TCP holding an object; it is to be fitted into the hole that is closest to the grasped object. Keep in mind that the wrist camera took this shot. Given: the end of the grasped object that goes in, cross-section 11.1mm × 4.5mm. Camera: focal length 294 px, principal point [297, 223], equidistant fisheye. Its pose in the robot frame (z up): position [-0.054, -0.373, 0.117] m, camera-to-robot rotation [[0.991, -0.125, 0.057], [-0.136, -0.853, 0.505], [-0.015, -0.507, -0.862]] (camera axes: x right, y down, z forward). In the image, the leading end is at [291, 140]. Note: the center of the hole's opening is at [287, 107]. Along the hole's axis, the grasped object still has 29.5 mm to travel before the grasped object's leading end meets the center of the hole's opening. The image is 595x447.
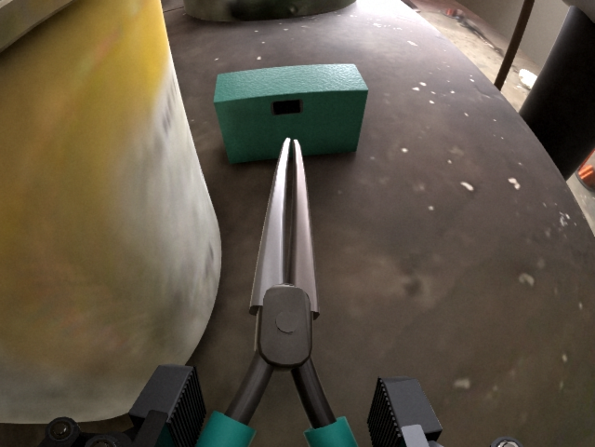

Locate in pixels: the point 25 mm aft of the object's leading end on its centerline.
[290, 176]

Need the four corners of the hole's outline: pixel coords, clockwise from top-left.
[272, 102], [301, 99], [301, 112], [273, 114]

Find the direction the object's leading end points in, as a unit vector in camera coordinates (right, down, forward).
[0.01, -0.77, 0.64]

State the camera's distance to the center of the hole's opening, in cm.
16.0 cm

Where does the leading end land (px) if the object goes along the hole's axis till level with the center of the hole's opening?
[285, 103]

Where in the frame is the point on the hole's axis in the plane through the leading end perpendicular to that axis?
[293, 144]

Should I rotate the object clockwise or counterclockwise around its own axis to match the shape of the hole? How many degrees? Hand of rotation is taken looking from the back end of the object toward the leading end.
14° counterclockwise

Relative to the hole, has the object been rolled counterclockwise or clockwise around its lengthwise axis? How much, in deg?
14° clockwise

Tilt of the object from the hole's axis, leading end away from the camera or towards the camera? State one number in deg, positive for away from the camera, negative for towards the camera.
10

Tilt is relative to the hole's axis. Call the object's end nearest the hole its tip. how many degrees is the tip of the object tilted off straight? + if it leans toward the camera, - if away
-10°

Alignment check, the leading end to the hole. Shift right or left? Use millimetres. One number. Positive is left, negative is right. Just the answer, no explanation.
-0.5

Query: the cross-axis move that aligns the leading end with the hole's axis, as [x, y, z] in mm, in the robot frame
[0.8, 0.0, -2.8]

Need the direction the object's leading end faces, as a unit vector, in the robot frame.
[0.14, 0.98, -0.17]

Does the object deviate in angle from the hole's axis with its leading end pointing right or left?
Right

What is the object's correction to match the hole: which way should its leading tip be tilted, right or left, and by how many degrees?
Left, 6 degrees

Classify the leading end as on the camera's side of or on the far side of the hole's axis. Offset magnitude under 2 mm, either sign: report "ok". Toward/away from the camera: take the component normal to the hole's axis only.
Camera's side

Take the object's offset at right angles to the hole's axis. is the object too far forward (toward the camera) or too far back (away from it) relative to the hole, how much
too far forward, 2.8 mm

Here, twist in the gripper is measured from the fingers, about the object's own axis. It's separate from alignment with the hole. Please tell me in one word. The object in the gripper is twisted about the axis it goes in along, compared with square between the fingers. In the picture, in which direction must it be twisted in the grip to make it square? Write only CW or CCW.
CCW

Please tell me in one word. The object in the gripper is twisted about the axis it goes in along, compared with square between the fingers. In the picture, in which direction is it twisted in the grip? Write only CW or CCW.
CW

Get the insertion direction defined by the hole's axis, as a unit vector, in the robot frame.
[0.01, 1.00, 0.00]
